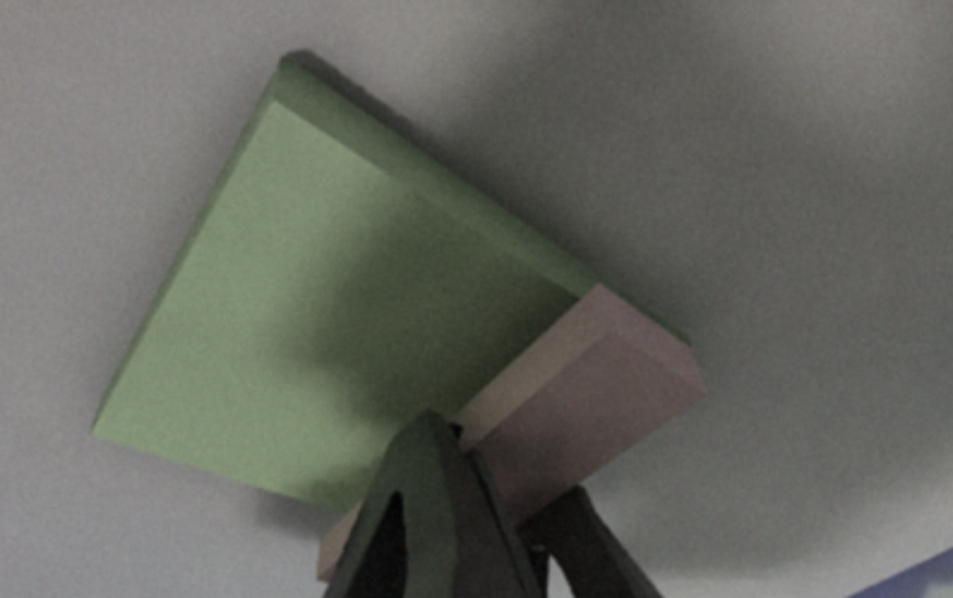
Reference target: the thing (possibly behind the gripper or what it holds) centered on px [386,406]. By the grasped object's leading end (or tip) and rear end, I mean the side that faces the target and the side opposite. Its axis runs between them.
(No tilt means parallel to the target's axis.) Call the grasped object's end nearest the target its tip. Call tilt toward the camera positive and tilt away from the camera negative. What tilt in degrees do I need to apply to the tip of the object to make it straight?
+5.2°

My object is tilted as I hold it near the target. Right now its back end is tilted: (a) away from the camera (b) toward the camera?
b

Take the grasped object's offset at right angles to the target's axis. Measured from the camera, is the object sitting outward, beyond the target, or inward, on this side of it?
Outward

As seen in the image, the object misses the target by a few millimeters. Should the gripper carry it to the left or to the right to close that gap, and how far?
To the left, 15.6 mm
